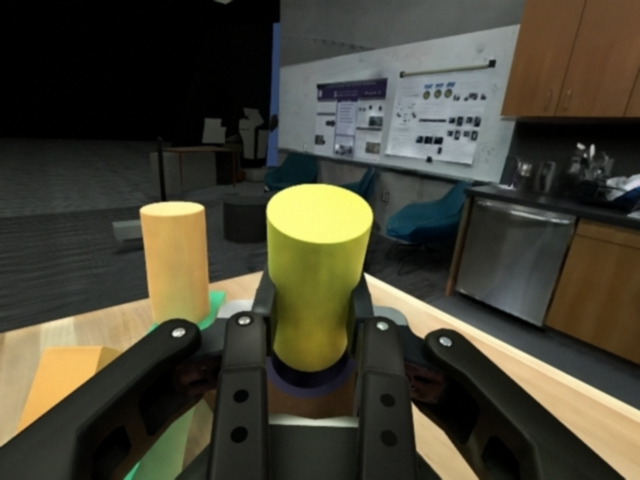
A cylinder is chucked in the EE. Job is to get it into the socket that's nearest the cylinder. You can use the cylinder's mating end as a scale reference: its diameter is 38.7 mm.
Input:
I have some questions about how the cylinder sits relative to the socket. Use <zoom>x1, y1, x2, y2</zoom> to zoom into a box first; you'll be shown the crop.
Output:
<zoom>170, 180, 450, 460</zoom>
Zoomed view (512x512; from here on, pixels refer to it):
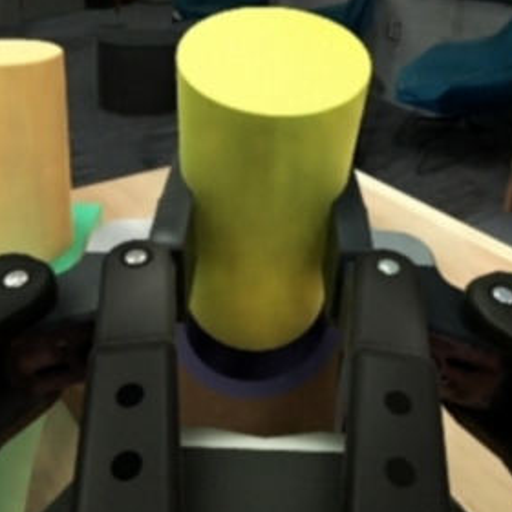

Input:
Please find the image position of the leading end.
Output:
(256, 285)

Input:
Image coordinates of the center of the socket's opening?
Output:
(256, 307)

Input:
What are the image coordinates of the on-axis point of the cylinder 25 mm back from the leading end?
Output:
(261, 225)

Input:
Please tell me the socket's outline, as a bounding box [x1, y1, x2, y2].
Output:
[183, 246, 330, 381]

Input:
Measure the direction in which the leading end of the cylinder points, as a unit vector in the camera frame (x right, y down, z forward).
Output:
[-0.07, 0.78, 0.62]

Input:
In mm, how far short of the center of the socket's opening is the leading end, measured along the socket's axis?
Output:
6.7 mm

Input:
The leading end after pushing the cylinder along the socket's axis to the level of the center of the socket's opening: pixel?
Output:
(258, 298)

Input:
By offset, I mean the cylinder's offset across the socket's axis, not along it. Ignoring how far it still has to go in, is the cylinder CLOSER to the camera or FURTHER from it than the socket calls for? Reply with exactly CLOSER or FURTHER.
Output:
FURTHER

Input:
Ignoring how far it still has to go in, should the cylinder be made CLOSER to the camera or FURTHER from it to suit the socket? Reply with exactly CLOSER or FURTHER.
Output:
CLOSER

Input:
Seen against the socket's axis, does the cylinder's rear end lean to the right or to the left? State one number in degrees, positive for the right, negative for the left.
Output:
8

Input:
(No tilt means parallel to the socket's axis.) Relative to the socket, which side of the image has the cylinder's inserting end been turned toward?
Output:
Left

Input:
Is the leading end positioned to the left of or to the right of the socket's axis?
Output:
Right
